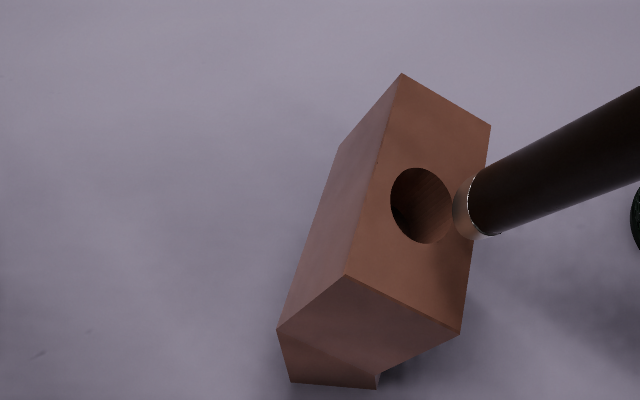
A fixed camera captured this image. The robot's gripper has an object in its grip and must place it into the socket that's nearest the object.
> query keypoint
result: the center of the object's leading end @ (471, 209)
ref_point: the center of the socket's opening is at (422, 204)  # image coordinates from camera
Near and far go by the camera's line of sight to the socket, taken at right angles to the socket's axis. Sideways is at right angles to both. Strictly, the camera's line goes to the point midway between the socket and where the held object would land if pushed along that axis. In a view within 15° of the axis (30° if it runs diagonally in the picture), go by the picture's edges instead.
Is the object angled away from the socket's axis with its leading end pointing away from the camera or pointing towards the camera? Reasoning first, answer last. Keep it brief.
If it were straight, the object would be seen about 48° from end-on
It's seen about 38° from end-on
Its rear end leans 48 - 38 = 10° towards the camera, so its leading end points away from the camera
=> Away

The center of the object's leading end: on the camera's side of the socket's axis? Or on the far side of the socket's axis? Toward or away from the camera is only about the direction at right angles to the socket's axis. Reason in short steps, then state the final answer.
Leading end at (471, 209), socket at (422, 204)
Gap along the axis ≈ 11.8 mm
Pushed straight in, it lands at (445, 228)
Its miss has a component of 3.6 px away from the camera
Scale that way ≈ 2.57 px/mm
Offset = 3.6 / 2.57 = 1.4 mm
=> Far side

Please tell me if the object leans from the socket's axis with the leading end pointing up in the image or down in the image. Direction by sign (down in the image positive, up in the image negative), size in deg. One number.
-7

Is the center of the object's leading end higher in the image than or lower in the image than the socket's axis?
Lower
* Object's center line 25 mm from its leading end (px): (534, 181)
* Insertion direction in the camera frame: [-0.42, 0.45, 0.79]
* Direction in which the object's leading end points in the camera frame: [-0.36, 0.28, 0.89]
